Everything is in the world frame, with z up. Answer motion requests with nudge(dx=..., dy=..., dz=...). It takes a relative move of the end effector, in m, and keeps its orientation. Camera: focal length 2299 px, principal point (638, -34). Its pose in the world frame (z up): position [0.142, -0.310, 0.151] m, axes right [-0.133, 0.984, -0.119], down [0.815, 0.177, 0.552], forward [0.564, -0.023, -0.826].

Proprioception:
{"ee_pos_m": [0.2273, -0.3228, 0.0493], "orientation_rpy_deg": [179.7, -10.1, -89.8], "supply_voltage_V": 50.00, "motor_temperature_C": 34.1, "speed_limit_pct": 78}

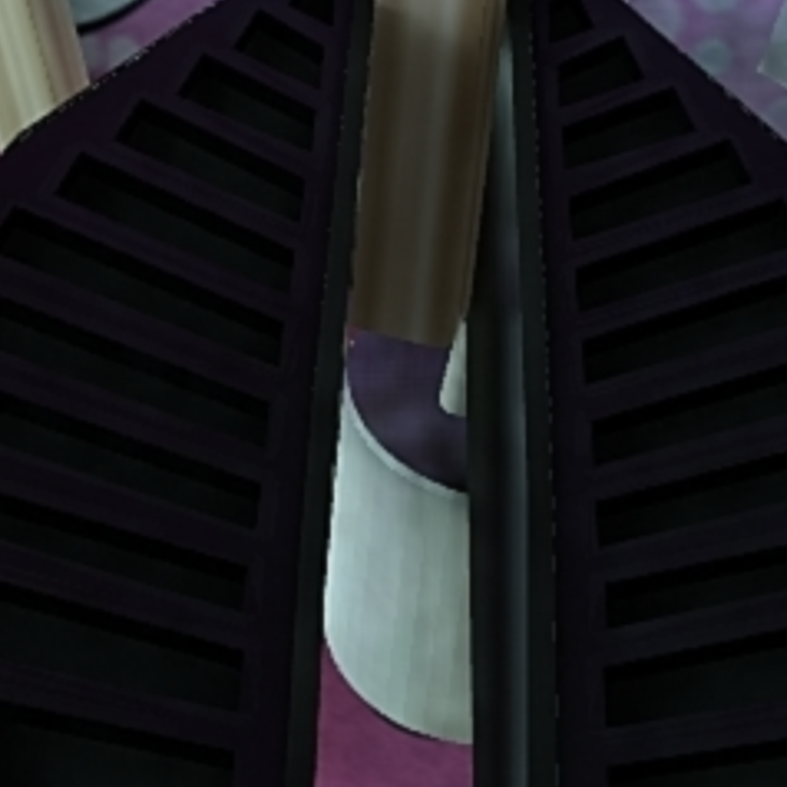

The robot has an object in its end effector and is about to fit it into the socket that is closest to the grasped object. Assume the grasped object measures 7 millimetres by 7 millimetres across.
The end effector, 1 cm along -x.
nudge(dx=-0.0100, dy=0.0000, dz=0.0000)

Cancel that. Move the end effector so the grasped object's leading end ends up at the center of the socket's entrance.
nudge(dx=0.0023, dy=0.0067, dz=0.0003)
